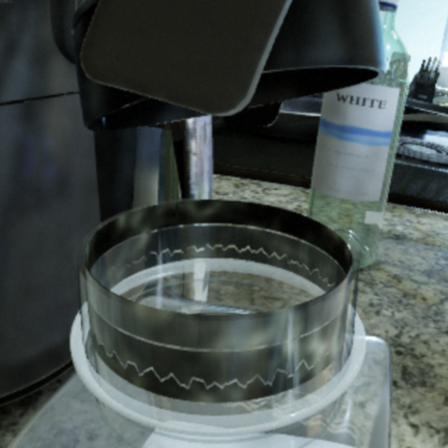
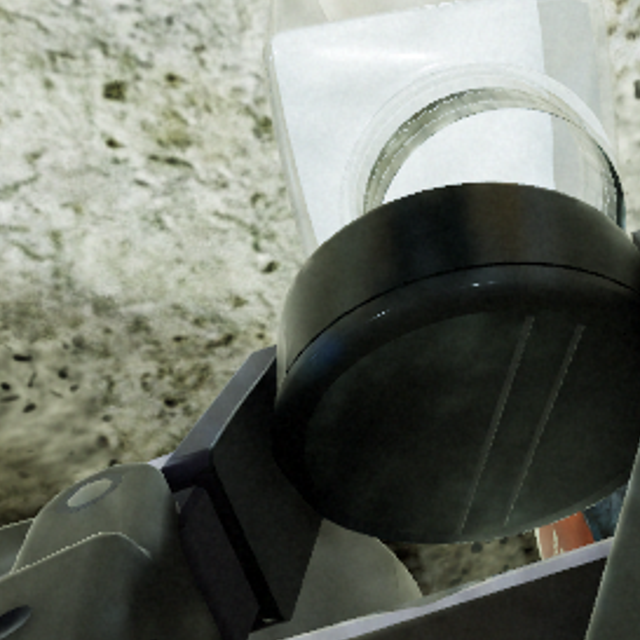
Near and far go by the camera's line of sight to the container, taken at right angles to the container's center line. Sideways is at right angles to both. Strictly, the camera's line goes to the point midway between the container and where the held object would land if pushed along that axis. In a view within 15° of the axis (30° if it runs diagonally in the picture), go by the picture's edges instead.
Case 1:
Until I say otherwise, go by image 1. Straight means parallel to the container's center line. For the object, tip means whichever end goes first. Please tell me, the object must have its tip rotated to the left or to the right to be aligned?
To the left.
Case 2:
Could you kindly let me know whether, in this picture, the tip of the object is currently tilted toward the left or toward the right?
The tip is tilted toward the right.
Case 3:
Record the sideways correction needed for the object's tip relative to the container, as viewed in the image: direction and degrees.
Left, 14°
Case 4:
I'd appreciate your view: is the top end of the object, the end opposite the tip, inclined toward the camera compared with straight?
No
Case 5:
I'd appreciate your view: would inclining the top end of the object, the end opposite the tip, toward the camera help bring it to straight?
Yes
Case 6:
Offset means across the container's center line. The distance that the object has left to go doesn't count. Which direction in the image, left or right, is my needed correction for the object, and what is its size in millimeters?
Left, 1 mm
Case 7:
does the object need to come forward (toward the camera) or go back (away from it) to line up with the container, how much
forward, 13 mm
